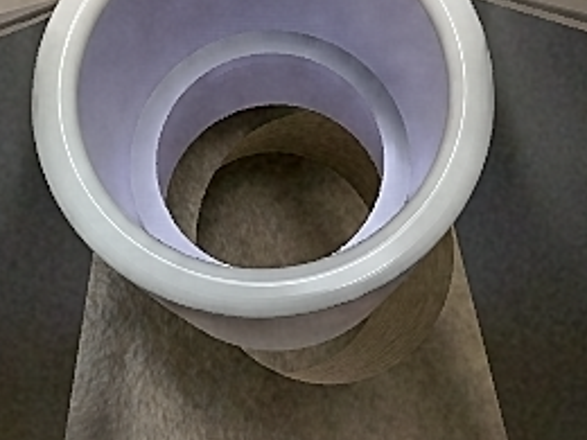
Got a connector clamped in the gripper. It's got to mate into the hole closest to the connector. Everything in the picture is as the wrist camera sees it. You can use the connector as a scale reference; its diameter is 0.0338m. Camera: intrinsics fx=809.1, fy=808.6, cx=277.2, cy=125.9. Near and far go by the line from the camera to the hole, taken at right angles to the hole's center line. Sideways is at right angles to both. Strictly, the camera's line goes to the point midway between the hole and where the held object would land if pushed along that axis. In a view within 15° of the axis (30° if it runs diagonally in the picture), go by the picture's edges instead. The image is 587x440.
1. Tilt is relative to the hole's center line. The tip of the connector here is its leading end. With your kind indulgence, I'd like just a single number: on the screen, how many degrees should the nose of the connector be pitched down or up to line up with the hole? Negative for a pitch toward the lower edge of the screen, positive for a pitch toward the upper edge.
+10.1°
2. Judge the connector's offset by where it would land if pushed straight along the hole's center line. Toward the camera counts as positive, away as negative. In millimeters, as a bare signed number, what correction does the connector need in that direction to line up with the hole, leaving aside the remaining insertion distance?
-6.4
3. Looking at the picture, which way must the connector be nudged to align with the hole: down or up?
Down
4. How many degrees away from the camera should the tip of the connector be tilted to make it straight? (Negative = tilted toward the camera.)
-12.5°
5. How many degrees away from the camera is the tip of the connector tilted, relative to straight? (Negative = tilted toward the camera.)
12.5°
